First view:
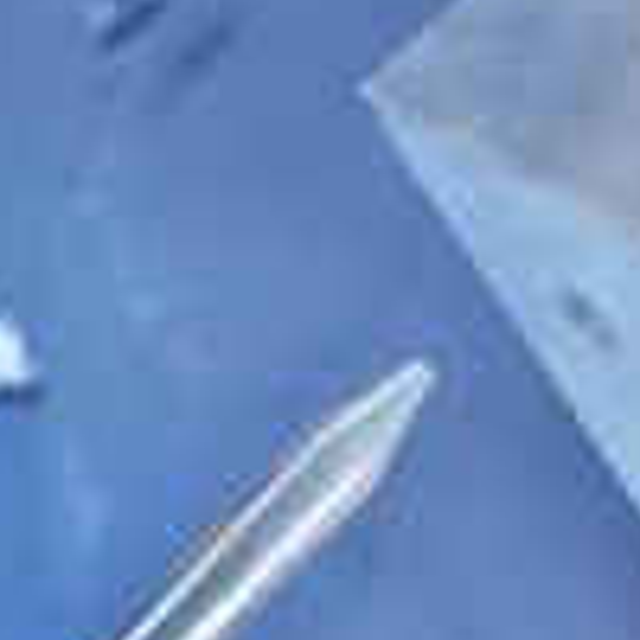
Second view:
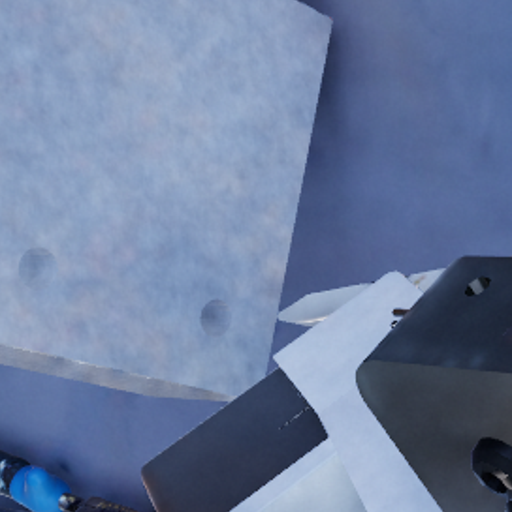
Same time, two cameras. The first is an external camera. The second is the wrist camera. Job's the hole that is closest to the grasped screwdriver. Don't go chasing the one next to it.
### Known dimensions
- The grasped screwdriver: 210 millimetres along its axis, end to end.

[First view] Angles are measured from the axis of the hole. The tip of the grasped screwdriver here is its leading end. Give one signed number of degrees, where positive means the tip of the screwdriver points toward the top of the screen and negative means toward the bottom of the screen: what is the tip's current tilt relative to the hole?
4
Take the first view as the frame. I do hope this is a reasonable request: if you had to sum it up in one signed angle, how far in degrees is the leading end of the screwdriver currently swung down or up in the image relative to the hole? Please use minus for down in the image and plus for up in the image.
+4°
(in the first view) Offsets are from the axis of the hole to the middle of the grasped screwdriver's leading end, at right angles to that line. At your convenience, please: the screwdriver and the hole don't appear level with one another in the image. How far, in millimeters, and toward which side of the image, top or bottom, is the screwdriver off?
Toward the top, 4 mm
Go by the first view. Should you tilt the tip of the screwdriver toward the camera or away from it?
away
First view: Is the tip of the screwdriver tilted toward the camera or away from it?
toward
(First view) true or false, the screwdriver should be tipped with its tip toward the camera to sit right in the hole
false
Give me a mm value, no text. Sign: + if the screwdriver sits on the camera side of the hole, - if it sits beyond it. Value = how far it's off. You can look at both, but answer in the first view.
-7
